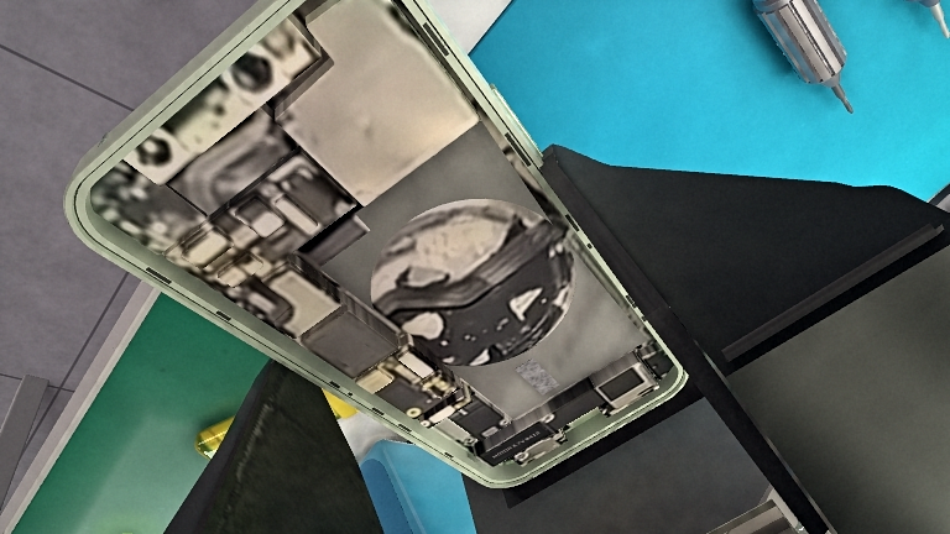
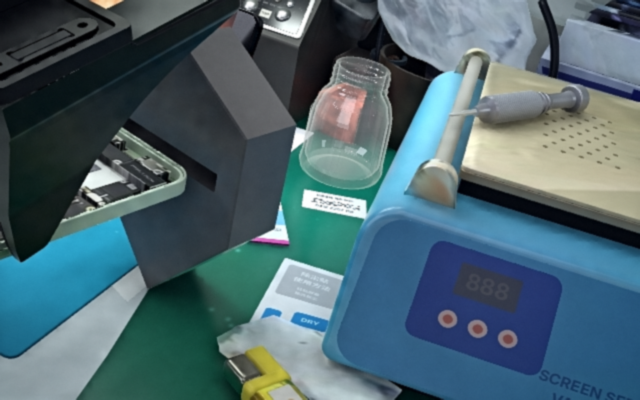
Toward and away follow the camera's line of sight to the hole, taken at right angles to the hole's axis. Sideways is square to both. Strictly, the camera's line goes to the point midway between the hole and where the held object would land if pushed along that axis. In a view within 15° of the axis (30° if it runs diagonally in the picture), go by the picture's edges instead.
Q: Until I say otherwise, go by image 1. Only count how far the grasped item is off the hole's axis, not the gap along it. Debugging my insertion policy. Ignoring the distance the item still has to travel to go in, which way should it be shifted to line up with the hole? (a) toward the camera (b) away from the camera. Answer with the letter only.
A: b
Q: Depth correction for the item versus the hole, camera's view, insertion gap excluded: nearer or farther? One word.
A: farther
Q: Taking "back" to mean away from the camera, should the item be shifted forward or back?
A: back
